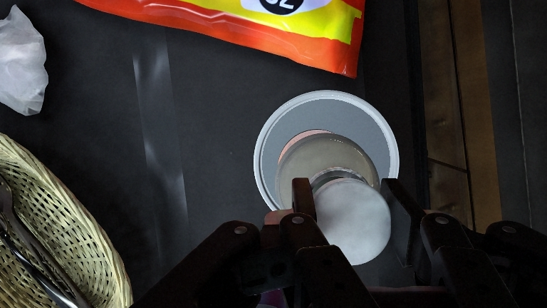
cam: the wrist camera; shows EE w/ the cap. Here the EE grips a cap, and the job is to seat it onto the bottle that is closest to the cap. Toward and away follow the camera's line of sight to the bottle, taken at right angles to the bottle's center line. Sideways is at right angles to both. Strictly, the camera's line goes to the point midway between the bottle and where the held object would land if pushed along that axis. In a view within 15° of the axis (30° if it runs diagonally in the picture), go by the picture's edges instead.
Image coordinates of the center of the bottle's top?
(338, 205)

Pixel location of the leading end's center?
(346, 218)

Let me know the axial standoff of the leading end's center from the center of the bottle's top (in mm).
15.1

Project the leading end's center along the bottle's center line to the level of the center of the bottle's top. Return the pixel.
(341, 210)

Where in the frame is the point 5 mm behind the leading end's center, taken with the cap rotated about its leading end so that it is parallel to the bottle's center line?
(348, 222)

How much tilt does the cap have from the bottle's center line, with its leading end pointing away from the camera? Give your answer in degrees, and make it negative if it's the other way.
3.6

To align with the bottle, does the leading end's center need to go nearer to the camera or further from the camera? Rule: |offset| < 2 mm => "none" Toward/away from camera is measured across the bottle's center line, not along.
Nearer

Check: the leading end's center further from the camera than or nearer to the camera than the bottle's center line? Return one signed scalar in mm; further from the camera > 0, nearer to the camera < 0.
2.6
